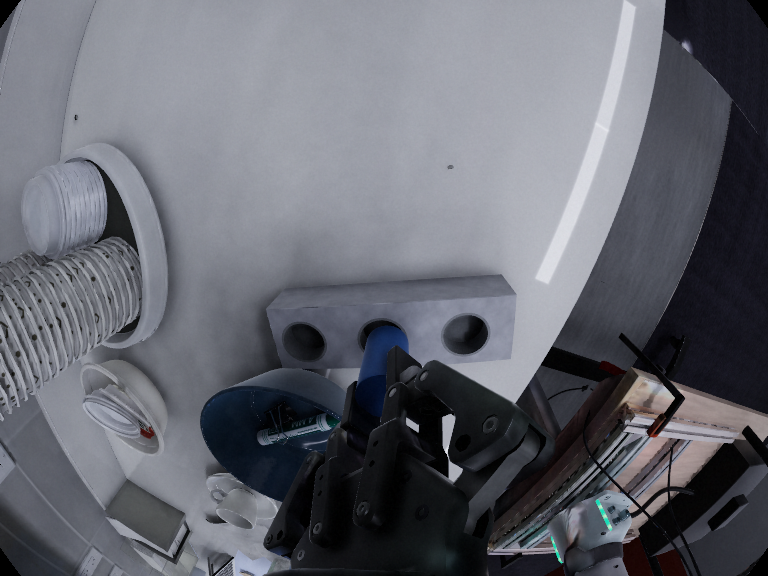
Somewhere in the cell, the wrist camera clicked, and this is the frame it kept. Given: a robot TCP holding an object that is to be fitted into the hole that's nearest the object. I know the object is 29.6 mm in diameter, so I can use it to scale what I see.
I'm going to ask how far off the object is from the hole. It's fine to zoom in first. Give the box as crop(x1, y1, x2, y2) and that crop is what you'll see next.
crop(320, 270, 450, 400)
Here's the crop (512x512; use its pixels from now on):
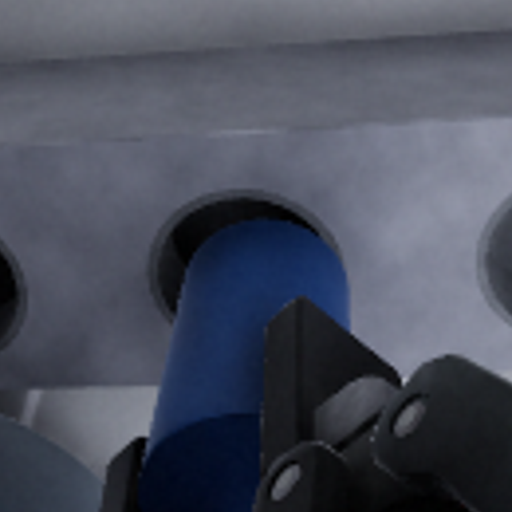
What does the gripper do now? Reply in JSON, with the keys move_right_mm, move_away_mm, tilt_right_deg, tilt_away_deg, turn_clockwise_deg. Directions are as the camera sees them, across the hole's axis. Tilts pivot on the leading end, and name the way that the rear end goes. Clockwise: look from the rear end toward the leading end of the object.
{"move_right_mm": -4.0, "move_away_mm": -1.8, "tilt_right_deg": -1, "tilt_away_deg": 3, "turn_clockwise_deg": 0}
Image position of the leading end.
(266, 292)
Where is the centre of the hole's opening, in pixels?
(245, 277)
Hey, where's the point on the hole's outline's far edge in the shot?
(235, 349)
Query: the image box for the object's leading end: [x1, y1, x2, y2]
[184, 217, 349, 362]
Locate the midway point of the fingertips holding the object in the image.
(253, 418)
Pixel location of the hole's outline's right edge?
(334, 290)
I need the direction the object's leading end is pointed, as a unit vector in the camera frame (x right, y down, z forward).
[0.06, -0.32, 0.95]
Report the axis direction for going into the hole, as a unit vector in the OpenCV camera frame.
[0.08, -0.37, 0.93]
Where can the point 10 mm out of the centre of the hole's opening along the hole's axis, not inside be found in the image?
(240, 307)
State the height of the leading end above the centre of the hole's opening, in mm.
1 mm
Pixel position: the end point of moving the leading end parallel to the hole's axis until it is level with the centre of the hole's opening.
(266, 288)
